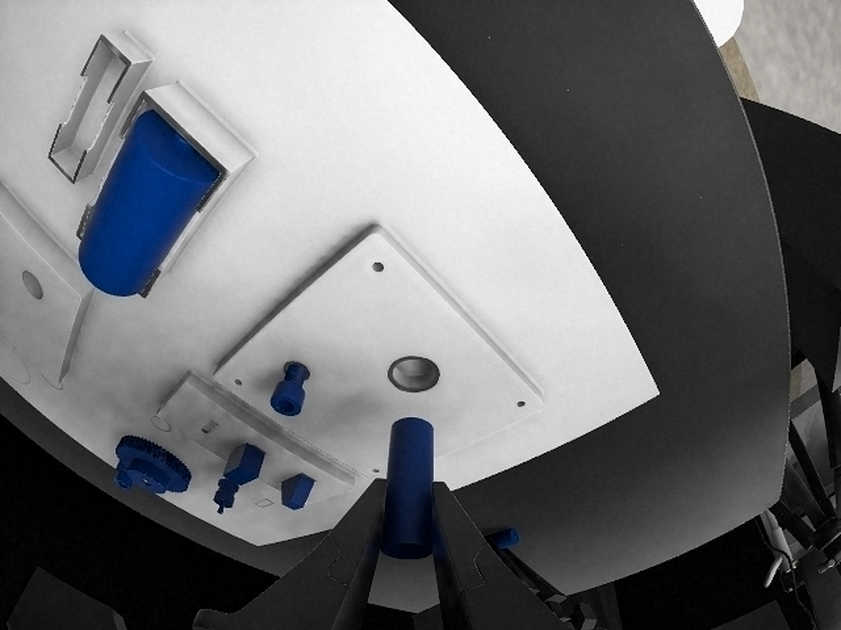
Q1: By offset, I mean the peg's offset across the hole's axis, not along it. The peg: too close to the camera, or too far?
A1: Too far
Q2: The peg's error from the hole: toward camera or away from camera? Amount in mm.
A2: Away from camera, 7 mm.
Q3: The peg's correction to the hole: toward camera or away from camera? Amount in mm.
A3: Toward camera, 7 mm.
